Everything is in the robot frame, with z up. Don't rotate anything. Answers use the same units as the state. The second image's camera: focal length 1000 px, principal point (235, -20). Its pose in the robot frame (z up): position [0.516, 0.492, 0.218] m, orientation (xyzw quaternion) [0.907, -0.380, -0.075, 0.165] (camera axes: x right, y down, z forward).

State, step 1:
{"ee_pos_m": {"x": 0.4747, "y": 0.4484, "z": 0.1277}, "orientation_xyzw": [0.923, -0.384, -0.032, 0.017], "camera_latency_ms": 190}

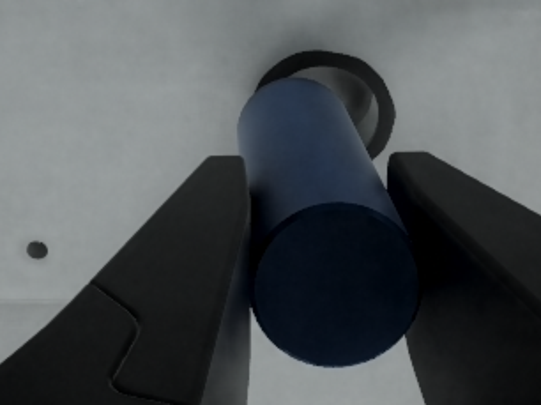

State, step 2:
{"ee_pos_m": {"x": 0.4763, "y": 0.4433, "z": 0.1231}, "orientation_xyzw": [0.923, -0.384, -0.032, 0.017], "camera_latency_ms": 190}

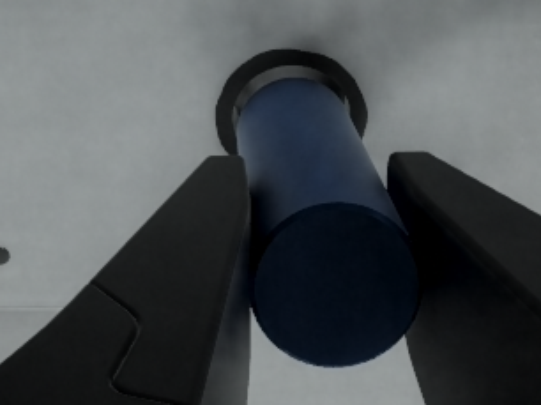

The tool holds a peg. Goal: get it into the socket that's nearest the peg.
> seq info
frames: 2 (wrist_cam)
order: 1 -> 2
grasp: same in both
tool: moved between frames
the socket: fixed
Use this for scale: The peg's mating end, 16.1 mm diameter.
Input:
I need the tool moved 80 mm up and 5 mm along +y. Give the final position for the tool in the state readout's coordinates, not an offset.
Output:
{"x": 0.4763, "y": 0.4483, "z": 0.2031}

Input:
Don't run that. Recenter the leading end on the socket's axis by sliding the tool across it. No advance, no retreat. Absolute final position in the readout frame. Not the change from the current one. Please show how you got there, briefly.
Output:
Now at {"x": 0.4763, "y": 0.4433, "z": 0.1231}
Move by {"x": -0.0002, "y": 0.0000, "z": 0.0000}
x: 0.4763 - 0.0002 = 0.4761
y: 0.4433 + 0.0000 = 0.4433
z: 0.1231 + 0.0000 = 0.1231
Answer: {"x": 0.4761, "y": 0.4433, "z": 0.1231}
